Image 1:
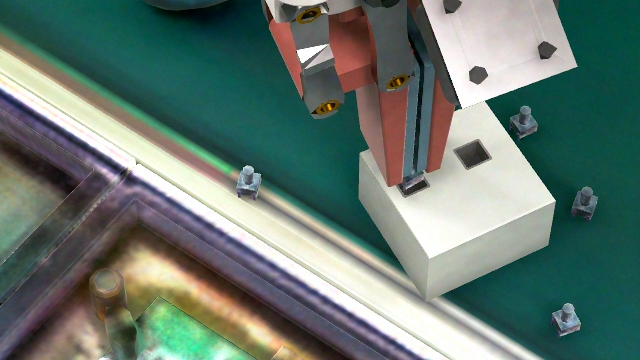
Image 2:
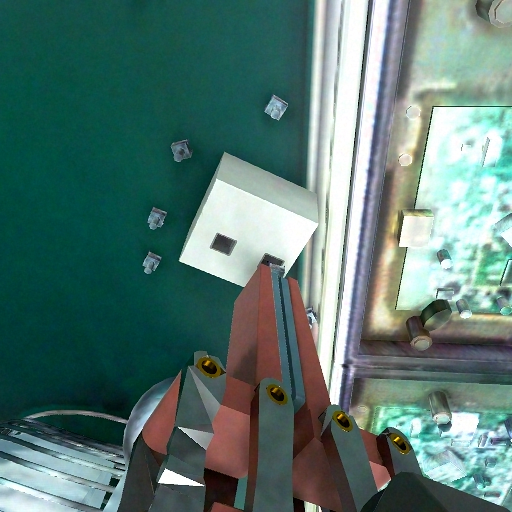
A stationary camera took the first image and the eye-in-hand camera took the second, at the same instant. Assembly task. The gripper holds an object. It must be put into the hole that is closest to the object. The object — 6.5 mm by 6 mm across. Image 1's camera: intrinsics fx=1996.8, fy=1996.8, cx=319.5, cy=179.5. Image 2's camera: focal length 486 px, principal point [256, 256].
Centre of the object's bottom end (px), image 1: [408, 179]
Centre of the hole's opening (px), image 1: [410, 181]
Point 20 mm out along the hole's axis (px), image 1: [413, 141]
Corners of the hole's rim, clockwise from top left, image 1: [393, 178], [416, 168], [428, 185], [405, 195]
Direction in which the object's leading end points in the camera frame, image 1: [0.00, 0.51, 0.86]
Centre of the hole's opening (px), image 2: [270, 264]
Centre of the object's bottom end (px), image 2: [274, 268]
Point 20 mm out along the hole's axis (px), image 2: [268, 297]
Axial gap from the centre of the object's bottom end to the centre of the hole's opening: 3.3 mm
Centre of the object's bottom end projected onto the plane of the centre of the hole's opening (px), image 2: [274, 263]
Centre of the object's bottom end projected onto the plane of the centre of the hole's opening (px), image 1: [408, 186]
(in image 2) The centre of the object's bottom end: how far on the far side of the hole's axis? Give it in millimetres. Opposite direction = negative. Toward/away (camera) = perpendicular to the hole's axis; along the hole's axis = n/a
-0.3
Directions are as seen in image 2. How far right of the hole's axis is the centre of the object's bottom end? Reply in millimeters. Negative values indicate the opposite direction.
1.6
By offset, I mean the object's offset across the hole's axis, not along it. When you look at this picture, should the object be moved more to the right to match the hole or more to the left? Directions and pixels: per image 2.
left
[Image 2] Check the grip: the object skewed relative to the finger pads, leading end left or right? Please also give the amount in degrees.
Unclear from this view: probably between 18.0° left and 18.0° right. A closer look or another angle would help.
